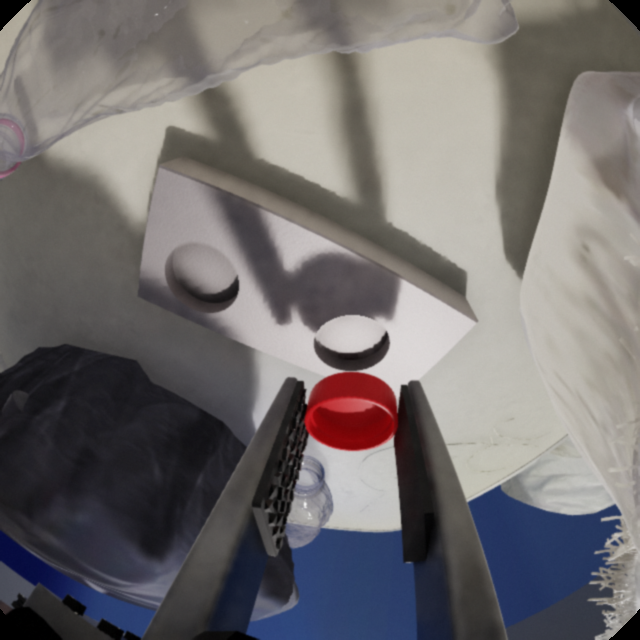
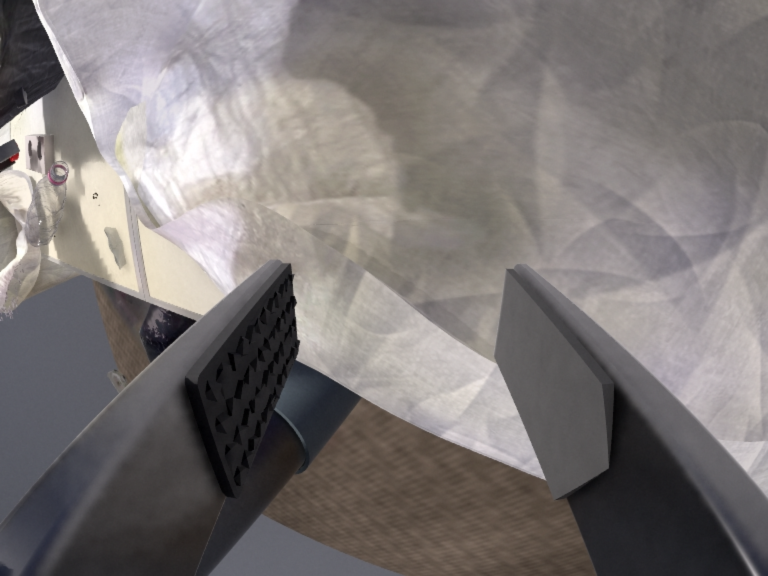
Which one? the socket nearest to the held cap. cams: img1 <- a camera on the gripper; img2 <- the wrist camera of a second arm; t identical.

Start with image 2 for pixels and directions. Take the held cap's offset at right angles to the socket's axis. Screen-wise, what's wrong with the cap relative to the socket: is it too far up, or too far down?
It's too far up on the screen.
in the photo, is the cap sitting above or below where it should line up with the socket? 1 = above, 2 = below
1
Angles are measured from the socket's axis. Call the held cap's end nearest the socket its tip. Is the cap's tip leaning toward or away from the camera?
It's leaning away from the camera.
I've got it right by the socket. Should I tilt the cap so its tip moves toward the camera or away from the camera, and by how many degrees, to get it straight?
Tip toward the camera, 5.1°
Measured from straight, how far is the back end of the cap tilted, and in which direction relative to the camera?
5.1°, toward the camera
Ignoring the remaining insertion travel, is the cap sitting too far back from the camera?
Yes.
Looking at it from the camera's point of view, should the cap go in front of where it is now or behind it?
front
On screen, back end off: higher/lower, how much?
Lower, 2.7°
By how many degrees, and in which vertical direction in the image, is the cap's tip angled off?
2.7° up
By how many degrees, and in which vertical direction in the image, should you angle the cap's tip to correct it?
2.7° down
